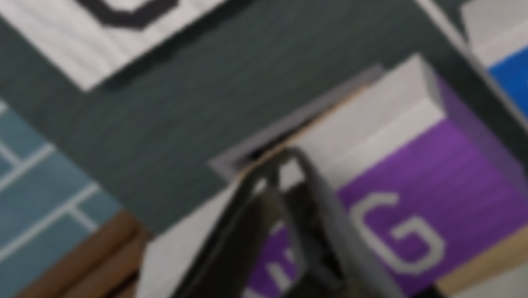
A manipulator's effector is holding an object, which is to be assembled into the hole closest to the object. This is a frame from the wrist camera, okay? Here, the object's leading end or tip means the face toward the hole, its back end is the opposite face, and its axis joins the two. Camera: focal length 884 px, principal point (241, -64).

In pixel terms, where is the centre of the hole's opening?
(325, 151)
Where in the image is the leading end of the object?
(324, 149)
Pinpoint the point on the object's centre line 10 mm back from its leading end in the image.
(325, 176)
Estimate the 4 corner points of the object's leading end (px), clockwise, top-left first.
(239, 170), (366, 79), (412, 127), (285, 213)
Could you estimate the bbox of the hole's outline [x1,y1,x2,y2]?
[229, 82, 424, 214]
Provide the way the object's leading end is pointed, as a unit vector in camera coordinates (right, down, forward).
[0.06, -0.38, 0.92]
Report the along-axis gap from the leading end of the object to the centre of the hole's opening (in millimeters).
3 mm
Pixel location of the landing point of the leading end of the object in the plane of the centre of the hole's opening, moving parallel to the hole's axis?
(324, 141)
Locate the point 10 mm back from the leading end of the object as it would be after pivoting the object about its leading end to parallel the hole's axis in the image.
(325, 181)
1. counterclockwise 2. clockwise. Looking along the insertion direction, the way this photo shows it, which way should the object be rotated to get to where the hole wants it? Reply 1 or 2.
2
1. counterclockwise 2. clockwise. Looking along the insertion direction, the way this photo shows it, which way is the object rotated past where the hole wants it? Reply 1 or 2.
1
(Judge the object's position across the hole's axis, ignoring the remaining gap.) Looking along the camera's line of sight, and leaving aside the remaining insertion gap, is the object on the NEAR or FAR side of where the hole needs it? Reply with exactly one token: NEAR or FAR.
NEAR
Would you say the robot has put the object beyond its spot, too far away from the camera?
No
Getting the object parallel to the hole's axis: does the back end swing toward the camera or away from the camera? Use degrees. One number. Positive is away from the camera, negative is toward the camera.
7.4
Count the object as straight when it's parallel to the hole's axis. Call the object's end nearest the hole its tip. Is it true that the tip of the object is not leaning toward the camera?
Yes
